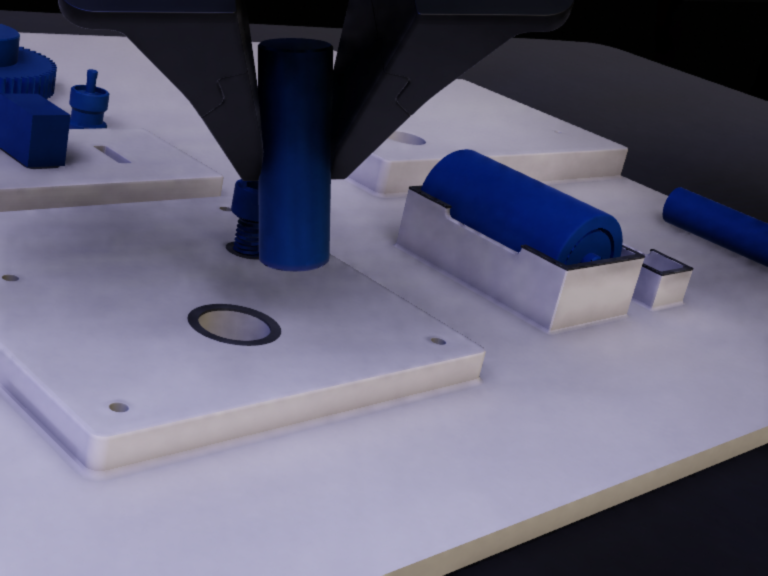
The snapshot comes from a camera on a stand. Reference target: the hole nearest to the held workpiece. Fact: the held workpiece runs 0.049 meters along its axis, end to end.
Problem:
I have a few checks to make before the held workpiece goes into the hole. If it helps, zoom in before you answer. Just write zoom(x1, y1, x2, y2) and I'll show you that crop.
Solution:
zoom(120, 0, 580, 460)
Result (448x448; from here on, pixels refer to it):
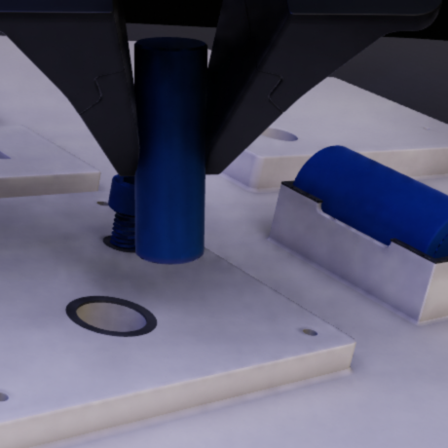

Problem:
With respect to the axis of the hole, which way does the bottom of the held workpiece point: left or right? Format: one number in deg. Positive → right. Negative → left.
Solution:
+10

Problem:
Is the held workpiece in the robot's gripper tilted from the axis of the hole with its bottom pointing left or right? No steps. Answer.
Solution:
Right

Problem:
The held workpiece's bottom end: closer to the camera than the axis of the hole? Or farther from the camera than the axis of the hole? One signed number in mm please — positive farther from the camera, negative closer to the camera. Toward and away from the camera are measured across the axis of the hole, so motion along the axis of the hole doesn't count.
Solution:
-0.7
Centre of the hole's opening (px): (111, 315)
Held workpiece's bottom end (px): (169, 253)
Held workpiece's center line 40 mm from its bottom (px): (170, 84)
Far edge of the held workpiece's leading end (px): (171, 242)
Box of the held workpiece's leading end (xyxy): [135, 242, 203, 265]
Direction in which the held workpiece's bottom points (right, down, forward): [-0.03, 0.93, 0.36]
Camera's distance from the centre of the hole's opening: 27.7 cm
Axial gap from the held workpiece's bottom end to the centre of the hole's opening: 18.8 mm
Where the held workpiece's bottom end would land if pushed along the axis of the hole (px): (155, 324)
